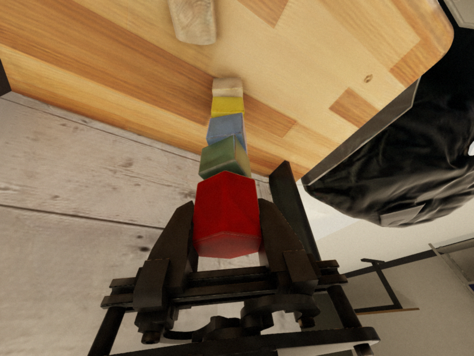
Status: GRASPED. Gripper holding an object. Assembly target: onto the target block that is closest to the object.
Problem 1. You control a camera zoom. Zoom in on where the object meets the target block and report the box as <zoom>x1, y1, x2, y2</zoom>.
<zoom>180, 130, 310, 260</zoom>
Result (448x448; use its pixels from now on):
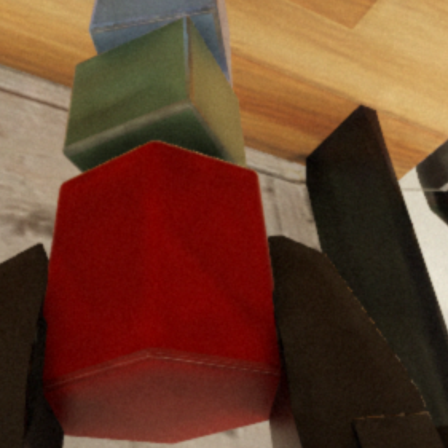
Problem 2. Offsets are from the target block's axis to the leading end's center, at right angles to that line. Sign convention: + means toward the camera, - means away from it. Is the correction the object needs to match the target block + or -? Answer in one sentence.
The correction is +.
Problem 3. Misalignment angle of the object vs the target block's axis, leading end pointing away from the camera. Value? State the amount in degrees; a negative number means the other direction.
-1.1
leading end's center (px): (163, 208)
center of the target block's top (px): (159, 172)
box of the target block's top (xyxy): [58, 100, 251, 228]
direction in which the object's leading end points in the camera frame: [-0.07, -0.76, 0.65]
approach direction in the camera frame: [-0.06, -0.75, 0.66]
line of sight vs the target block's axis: 49.1°
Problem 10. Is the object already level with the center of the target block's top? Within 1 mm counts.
no
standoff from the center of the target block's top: 7.5 mm
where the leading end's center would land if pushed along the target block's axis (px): (162, 180)
